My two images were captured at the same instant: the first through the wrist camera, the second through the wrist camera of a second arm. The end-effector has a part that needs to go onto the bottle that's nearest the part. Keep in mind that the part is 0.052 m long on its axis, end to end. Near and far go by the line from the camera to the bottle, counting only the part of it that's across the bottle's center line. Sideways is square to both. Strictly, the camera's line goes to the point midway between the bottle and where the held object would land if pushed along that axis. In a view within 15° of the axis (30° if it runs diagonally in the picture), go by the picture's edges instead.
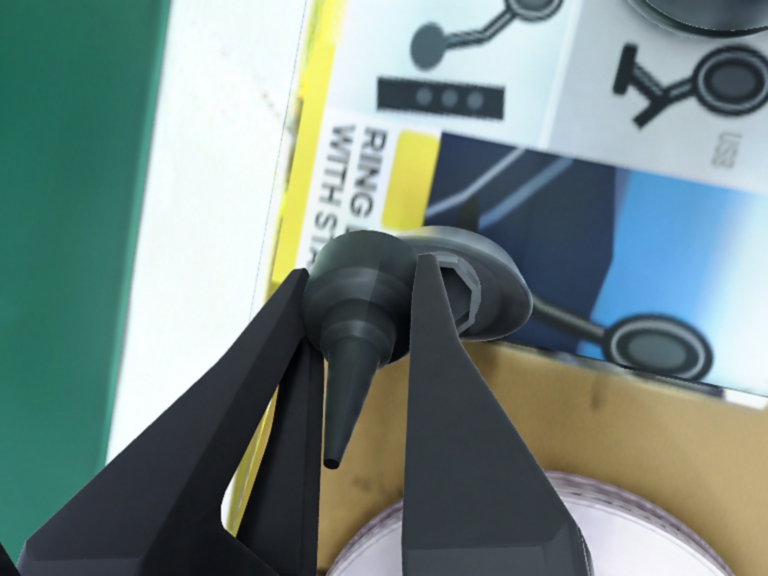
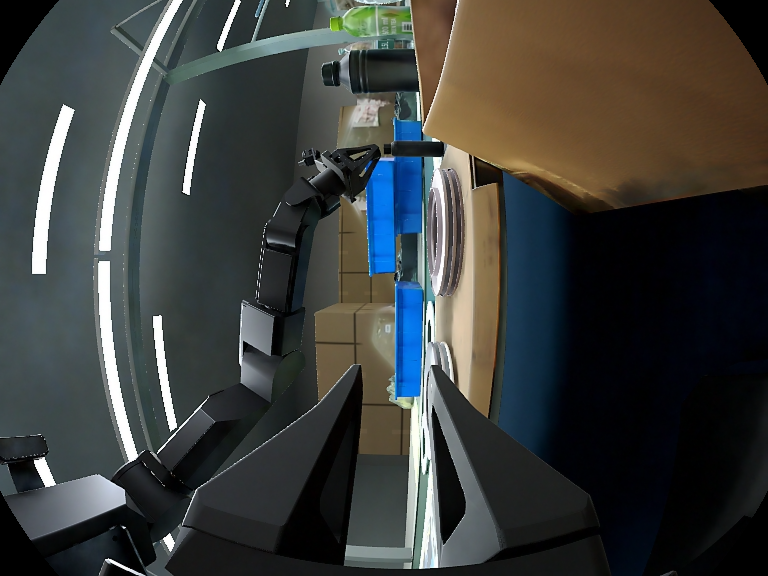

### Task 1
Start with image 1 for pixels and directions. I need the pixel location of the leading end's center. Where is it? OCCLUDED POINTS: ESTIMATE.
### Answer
(370, 279)
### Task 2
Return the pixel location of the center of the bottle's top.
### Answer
(435, 301)
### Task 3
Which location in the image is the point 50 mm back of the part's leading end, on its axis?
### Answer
(333, 454)
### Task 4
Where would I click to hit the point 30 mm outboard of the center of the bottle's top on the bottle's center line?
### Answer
(423, 324)
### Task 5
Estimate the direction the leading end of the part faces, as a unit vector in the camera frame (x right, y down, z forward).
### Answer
[0.10, -0.57, 0.82]
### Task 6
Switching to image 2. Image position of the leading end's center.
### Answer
(378, 150)
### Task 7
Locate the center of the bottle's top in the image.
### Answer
(383, 149)
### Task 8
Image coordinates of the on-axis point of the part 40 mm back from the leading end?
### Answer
(359, 158)
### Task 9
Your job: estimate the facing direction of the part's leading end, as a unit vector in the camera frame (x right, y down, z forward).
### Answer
[0.89, -0.44, 0.08]
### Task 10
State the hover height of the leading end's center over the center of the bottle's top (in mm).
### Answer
11.3 mm
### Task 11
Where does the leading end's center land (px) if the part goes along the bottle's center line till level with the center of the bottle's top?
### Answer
(384, 150)
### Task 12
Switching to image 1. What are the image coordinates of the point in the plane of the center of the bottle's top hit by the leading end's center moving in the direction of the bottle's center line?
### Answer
(378, 274)
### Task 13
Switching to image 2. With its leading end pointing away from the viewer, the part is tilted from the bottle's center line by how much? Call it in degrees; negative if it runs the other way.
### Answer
+19
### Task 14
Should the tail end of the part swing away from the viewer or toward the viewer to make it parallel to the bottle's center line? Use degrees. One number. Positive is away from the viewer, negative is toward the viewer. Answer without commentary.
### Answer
+19
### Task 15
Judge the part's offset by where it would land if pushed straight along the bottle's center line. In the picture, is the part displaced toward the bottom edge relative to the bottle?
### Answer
Yes
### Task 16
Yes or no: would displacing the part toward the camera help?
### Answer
Yes
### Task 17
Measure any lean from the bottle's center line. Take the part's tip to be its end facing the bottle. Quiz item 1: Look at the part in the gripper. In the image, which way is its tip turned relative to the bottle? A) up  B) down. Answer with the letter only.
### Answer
A
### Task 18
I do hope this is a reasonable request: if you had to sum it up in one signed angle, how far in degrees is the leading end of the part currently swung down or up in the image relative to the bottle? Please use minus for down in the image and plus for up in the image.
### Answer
+20°
